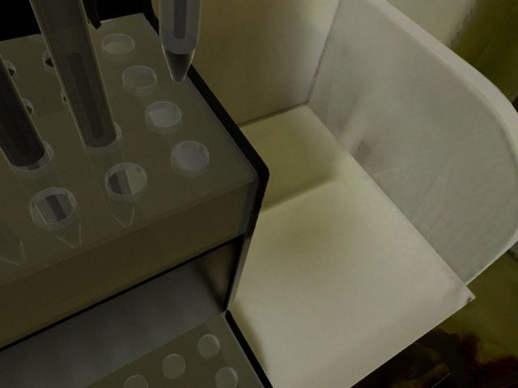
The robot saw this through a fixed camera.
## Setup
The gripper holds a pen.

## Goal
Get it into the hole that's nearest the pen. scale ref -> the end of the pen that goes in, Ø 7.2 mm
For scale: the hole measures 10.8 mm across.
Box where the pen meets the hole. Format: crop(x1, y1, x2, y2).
crop(60, 0, 280, 220)
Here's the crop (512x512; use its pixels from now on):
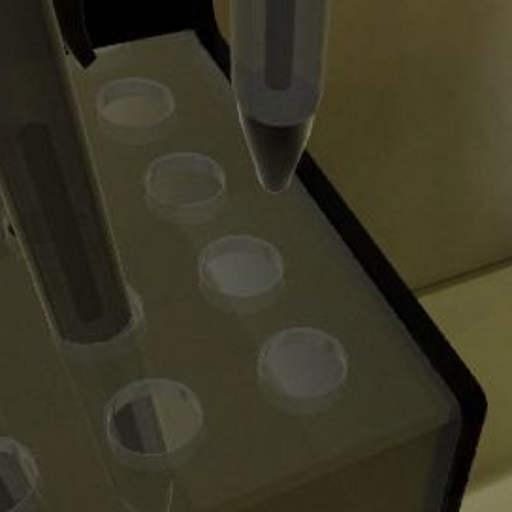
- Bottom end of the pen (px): [274, 186]
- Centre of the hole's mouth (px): [240, 265]
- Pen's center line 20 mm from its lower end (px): [278, 61]
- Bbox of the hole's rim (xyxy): [200, 238, 280, 293]
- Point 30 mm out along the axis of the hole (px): [230, 77]
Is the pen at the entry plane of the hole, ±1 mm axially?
No
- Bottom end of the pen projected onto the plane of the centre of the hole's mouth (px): [275, 261]
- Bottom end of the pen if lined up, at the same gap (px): [236, 189]
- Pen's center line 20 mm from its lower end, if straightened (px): [272, 48]
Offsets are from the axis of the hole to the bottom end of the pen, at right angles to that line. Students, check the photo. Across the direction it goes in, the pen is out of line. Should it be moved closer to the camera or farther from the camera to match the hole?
Closer
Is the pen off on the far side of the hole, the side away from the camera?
Yes
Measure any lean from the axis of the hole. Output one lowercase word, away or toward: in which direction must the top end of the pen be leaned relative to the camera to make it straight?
away
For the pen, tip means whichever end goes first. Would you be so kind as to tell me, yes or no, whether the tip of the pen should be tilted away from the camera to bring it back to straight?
No
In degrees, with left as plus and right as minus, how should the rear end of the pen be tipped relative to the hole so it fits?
+2°
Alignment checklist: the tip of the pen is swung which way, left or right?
left
